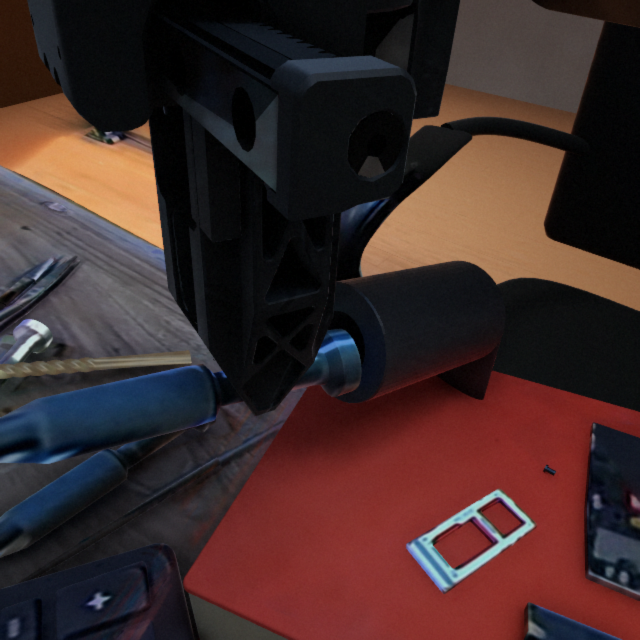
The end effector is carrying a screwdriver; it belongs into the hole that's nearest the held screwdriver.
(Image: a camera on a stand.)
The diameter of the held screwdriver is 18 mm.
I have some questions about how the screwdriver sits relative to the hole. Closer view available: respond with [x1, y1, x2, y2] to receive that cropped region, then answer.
[180, 170, 520, 510]
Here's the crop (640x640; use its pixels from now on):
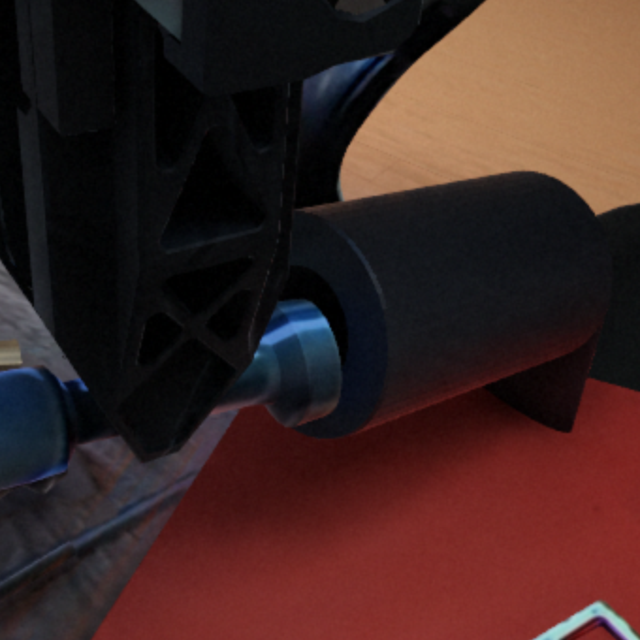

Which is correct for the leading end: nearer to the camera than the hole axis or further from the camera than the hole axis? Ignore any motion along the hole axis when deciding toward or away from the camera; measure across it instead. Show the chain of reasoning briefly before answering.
Leading end at (310, 357), hole at (302, 327)
Gap along the axis ≈ 2.5 mm
Pushed straight in, it lands at (323, 353)
Its miss has a component of 12.5 px nearer to the camera
Scale that way ≈ 4.51 px/mm
Offset = 12.5 / 4.51 = 2.8 mm
=> nearer

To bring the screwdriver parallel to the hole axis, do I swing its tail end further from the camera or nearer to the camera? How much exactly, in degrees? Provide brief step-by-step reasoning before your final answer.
If it were straight, the screwdriver would be seen about 49° from end-on
It's seen about 63° from end-on
Its tail end leans 63 - 49 = 14° further from the camera, so its leading end points nearer to the camera
=> nearer, 14 deg

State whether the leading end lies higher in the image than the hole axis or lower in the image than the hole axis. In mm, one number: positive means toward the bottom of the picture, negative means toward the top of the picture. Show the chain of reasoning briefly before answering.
Leading end at (310, 357), hole at (302, 327)
Gap along the axis ≈ 2.5 mm
Pushed straight in, it lands at (323, 353)
Its miss has a component of 30.8 px toward the bottom of the picture
Scale that way ≈ 6.83 px/mm
Offset = 30.8 / 6.83 = 4.5 mm
=> +4.5

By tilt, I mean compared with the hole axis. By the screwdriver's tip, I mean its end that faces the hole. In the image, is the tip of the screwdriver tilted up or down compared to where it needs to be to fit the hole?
down
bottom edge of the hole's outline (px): (320, 388)
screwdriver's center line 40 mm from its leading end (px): (39, 420)
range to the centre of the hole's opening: 15.9 cm
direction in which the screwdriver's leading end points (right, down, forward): [0.89, -0.17, 0.43]
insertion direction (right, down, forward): [0.75, -0.17, 0.64]
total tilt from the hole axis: 14 deg
